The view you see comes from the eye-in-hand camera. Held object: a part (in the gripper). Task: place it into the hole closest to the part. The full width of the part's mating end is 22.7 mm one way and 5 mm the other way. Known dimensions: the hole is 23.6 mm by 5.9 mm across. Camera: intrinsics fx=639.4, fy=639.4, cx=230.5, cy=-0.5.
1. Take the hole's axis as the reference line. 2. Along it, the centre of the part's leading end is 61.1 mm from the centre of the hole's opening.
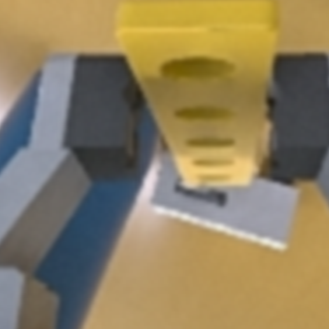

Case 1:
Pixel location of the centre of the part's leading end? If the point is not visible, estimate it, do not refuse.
[217, 178]

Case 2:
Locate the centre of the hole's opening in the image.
[200, 192]

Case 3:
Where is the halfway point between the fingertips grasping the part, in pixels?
[205, 60]

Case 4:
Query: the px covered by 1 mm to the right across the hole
2.2

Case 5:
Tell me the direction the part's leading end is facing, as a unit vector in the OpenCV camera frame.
[-0.01, 0.40, 0.92]

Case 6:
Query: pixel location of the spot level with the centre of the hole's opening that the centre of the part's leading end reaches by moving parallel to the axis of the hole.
[221, 200]

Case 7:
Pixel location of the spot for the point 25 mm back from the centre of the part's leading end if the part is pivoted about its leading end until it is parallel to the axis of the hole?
[214, 165]

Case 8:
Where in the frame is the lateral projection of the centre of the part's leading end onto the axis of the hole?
[191, 167]

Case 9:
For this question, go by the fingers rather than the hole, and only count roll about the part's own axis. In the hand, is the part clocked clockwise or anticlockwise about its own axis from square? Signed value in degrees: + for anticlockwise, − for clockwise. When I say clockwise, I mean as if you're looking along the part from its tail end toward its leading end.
0

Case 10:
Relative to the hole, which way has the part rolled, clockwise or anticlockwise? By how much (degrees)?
16 deg anticlockwise

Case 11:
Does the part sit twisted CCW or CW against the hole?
It sits twisted 16° CCW.

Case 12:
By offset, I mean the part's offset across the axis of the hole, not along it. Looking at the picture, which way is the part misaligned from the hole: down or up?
Down
